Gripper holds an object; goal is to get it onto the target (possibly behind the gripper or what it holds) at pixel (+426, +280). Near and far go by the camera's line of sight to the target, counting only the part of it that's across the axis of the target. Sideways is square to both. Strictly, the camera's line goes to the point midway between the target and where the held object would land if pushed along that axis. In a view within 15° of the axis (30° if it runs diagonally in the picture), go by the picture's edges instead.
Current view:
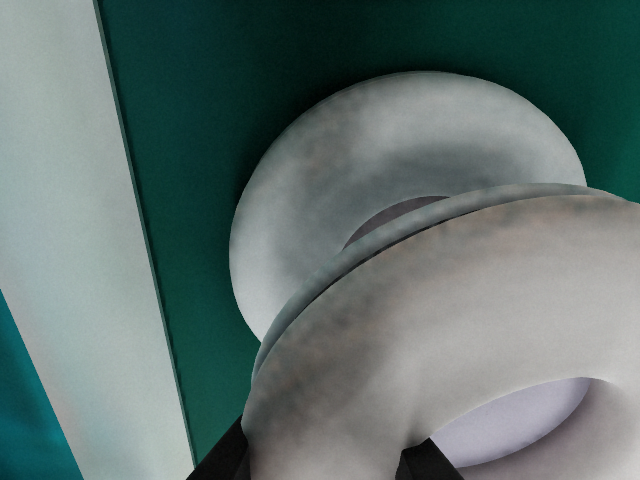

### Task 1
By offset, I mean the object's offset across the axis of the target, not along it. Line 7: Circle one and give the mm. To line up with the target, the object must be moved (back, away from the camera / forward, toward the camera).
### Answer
Back, away from the camera, 7.6 mm
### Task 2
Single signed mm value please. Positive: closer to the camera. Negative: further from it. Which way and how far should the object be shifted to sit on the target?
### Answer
-7.6
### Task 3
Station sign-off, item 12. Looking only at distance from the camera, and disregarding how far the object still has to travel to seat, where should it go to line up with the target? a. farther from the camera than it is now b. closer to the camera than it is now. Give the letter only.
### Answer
a
